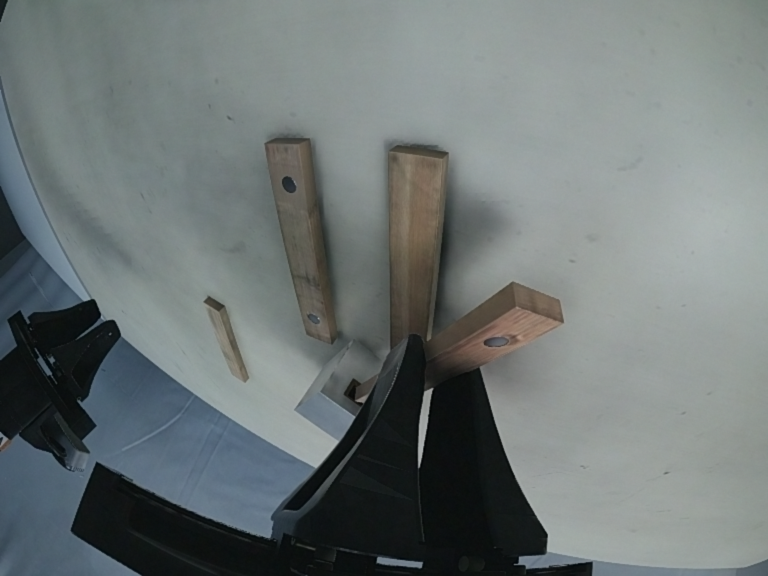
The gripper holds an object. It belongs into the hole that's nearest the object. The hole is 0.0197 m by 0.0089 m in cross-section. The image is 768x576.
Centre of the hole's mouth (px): (367, 399)
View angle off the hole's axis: 29°
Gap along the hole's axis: 5.5 mm
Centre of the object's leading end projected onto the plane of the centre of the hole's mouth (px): (367, 399)
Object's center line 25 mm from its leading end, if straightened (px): (397, 384)
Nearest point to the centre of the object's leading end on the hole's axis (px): (371, 397)

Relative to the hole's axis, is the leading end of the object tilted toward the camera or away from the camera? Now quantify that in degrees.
5° away

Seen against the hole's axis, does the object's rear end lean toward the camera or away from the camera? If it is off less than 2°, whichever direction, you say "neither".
Toward

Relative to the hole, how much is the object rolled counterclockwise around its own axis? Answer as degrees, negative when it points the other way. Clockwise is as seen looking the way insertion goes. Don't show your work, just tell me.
25

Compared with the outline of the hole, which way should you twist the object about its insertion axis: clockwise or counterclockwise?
Twist it clockwise.
